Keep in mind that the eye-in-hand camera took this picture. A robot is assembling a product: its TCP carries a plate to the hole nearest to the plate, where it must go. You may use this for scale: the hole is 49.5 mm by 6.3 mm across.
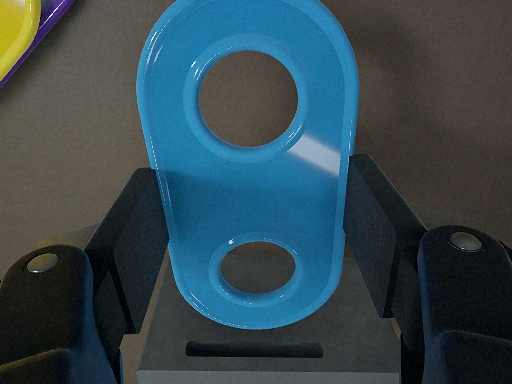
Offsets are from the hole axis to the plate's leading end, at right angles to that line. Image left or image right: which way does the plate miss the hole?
Image right
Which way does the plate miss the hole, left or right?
right
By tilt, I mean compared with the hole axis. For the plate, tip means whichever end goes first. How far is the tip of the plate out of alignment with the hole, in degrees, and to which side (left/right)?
6 degrees, right
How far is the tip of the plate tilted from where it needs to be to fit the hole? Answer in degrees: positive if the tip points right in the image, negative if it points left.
+6°
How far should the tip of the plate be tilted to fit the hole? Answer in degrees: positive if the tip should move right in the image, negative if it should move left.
-6°
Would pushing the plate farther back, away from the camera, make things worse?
Yes
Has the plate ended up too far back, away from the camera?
Yes
